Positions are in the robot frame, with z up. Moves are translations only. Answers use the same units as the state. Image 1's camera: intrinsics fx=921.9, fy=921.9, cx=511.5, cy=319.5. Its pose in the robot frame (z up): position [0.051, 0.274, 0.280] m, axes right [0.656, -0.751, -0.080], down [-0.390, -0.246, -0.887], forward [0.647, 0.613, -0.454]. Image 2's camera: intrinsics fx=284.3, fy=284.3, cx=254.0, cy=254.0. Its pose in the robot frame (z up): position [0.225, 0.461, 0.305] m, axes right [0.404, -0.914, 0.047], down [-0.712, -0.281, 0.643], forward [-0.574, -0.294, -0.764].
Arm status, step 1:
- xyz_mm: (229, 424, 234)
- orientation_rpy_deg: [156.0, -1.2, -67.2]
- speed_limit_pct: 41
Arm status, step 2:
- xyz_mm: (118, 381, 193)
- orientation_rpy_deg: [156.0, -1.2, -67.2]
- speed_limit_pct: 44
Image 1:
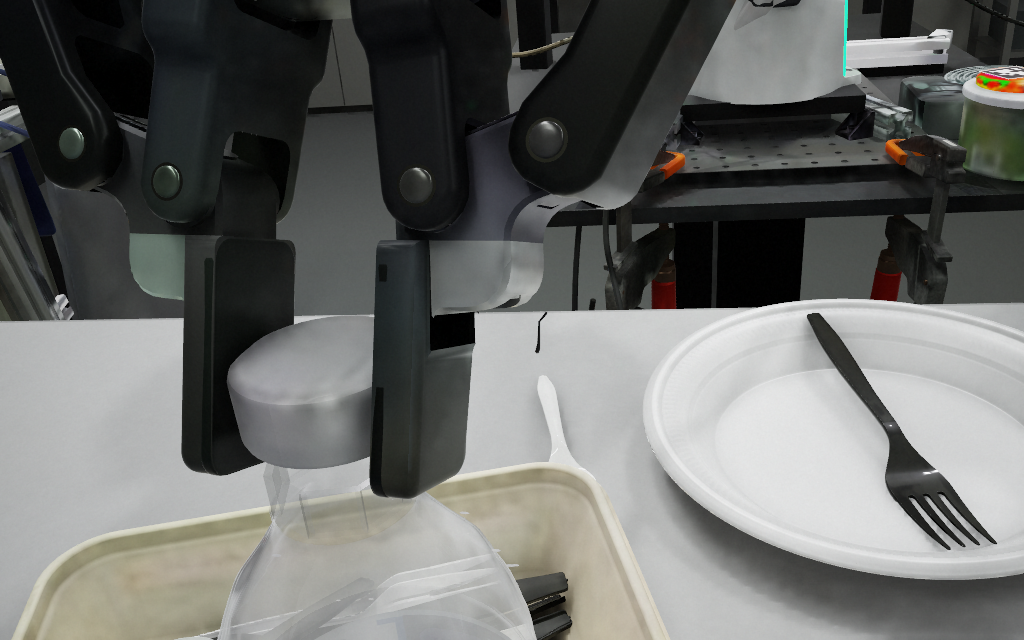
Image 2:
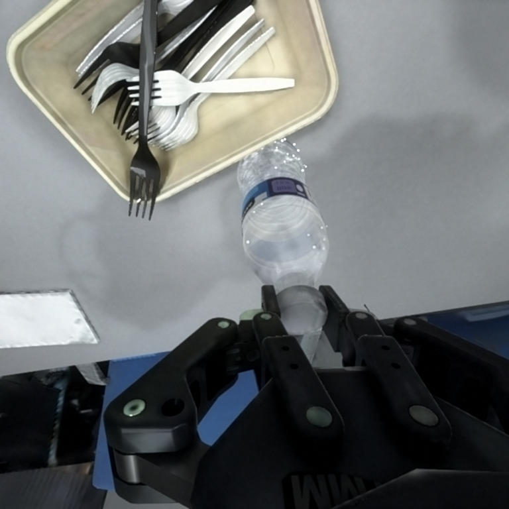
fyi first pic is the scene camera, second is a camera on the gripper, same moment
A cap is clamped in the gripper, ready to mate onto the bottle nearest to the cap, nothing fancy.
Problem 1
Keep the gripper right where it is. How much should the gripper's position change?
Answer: (0, 0, 0)
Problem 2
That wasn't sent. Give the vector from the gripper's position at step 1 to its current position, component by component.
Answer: (-111, -43, -41)
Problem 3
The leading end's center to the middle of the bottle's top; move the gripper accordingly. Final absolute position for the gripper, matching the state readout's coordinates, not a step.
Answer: (116, 380, 188)
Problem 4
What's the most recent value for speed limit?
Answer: 44%
